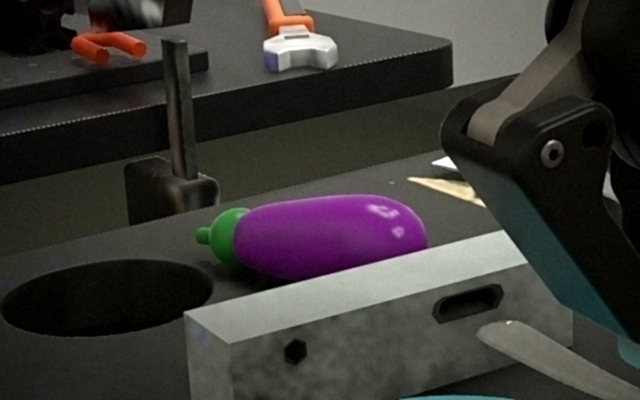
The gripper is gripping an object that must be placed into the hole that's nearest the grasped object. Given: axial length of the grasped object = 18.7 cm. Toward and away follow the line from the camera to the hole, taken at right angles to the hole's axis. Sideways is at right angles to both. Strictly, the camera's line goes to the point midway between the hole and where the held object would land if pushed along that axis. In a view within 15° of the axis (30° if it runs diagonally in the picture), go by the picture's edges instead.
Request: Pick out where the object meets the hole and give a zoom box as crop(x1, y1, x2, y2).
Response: crop(380, 160, 620, 400)
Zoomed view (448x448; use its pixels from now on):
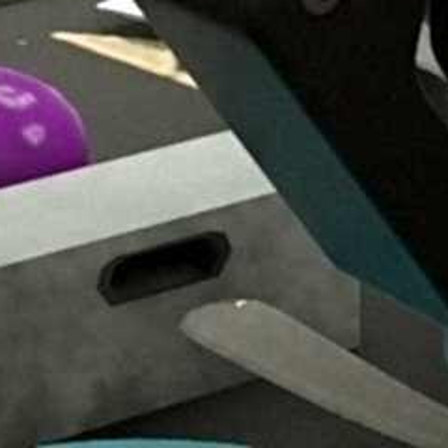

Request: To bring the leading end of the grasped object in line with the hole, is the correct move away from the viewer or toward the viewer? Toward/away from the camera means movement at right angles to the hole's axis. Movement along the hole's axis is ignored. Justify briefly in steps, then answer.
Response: Leading end at [207, 309], hole at [165, 267]
Gap along the axis ≈ 10.6 mm
Pushed straight in, it lands at [165, 287]
Its miss has a component of 9.8 px away from the viewer
Scale that way ≈ 5.07 px/mm
Offset = 9.8 / 5.07 = 1.9 mm
So: toward

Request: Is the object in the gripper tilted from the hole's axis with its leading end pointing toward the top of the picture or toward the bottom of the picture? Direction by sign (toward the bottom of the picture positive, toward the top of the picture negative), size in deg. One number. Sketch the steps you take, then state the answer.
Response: Leading end at [207, 309]
30 mm back along its center line: [333, 381]
If it were straight, that would be at [337, 375]
The difference has a component of 7.3 px toward the bottom of the picture
At about 7.2 px/mm, that's 7.3 / 7.2 = 1.0 mm
Its tail end leans asin(1.0 / 30) = 2° that way, so its leading end points toward the top of the picture
So: -2
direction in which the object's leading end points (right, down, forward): [-0.48, -0.26, 0.84]
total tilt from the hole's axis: 2°
